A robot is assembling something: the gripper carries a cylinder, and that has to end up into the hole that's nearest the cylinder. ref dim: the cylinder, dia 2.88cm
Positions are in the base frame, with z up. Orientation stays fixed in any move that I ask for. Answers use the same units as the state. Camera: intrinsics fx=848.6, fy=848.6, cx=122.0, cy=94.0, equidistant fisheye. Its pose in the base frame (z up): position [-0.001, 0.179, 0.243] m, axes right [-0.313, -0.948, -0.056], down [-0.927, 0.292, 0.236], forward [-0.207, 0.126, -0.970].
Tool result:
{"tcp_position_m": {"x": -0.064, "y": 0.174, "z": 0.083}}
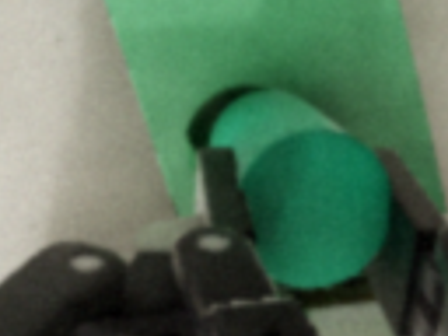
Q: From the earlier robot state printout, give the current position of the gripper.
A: {"x": -0.064, "y": 0.174, "z": 0.083}
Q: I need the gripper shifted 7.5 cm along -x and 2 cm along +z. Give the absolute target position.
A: {"x": -0.139, "y": 0.174, "z": 0.103}
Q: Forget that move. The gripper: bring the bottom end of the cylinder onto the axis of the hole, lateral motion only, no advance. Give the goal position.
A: {"x": -0.063, "y": 0.179, "z": 0.083}
